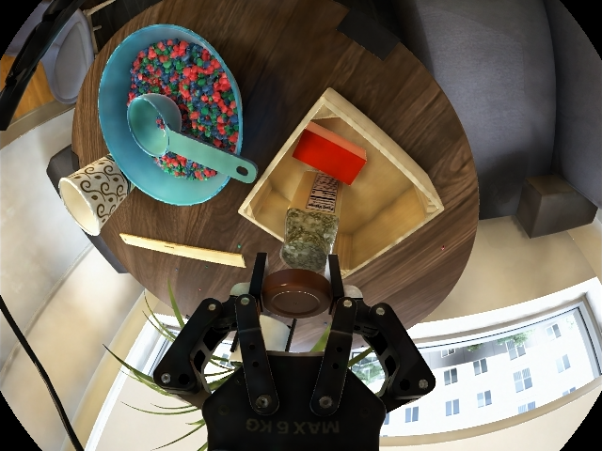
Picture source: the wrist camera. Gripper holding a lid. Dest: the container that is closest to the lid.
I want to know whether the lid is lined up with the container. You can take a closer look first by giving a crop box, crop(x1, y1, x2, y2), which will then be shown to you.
crop(240, 210, 360, 330)
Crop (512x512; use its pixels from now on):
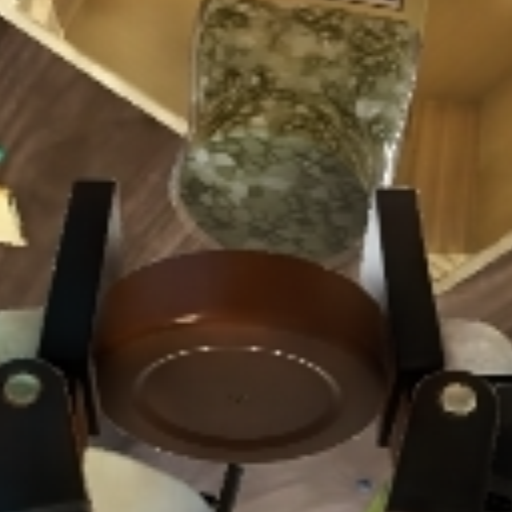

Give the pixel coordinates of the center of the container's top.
[271, 207]

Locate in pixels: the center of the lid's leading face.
[240, 336]

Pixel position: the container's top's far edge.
[255, 270]

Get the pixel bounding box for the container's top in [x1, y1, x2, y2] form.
[168, 130, 376, 274]

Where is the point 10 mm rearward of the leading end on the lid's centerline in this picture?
[237, 392]

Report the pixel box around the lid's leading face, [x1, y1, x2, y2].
[94, 245, 387, 406]

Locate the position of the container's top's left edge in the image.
[167, 180]

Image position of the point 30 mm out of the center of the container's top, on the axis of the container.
[234, 349]

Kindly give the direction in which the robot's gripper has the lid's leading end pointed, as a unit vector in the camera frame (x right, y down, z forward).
[0.03, -0.66, 0.75]

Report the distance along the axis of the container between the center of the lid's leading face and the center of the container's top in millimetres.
29 mm

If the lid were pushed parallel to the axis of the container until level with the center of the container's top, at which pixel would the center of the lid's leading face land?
[275, 200]

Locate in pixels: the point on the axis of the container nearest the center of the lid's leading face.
[236, 342]

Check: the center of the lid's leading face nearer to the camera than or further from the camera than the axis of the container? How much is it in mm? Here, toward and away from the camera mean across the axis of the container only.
2 mm nearer

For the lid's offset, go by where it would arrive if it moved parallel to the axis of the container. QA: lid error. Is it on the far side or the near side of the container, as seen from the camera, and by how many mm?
Near side, 2 mm
